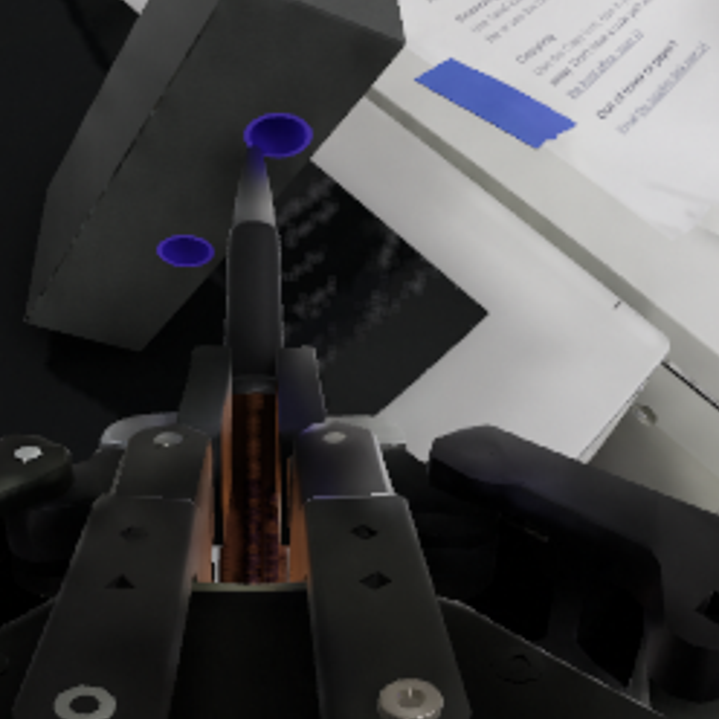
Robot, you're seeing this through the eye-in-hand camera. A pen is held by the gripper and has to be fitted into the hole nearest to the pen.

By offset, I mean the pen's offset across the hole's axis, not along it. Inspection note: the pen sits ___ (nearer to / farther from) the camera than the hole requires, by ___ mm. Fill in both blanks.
Farther from, 1.8 mm
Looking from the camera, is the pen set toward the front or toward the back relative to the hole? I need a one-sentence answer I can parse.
It is set toward the back.
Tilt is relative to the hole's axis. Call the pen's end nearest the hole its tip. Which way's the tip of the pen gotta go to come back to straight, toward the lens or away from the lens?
Away
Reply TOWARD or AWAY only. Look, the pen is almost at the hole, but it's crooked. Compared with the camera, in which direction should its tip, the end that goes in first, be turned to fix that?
AWAY
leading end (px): (253, 149)
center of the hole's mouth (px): (278, 135)
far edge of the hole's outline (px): (278, 154)
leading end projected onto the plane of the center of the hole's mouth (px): (253, 141)
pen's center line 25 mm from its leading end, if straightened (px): (254, 247)
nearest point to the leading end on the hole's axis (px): (278, 144)
